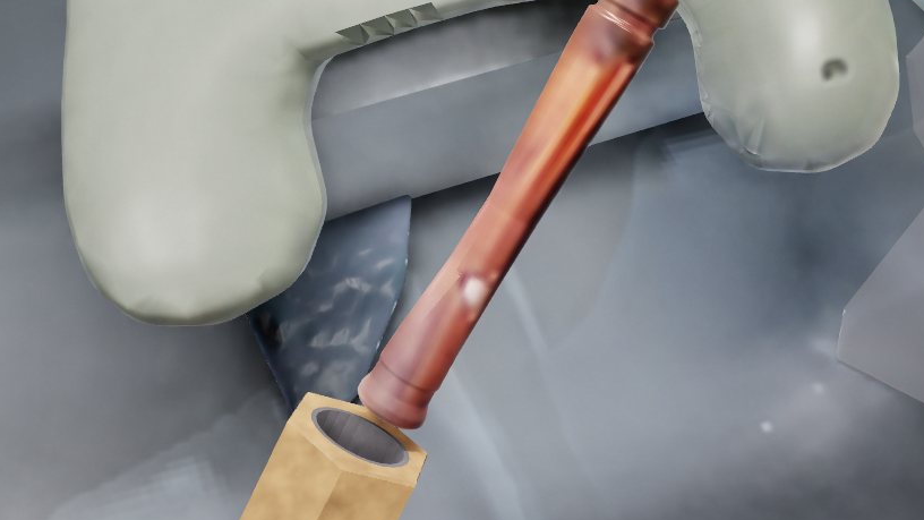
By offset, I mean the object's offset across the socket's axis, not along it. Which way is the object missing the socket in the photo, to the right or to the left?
It's missing it to the right.

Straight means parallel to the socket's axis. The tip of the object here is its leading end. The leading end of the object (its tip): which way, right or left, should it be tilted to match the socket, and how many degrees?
Right, 4°

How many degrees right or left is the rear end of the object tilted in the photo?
4° right.

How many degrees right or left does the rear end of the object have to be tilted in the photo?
4° left.

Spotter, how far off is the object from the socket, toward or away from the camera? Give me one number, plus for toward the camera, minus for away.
-4 mm

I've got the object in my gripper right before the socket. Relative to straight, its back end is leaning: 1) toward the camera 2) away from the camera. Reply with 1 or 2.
1

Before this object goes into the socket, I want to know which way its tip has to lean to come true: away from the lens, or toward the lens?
Toward the lens
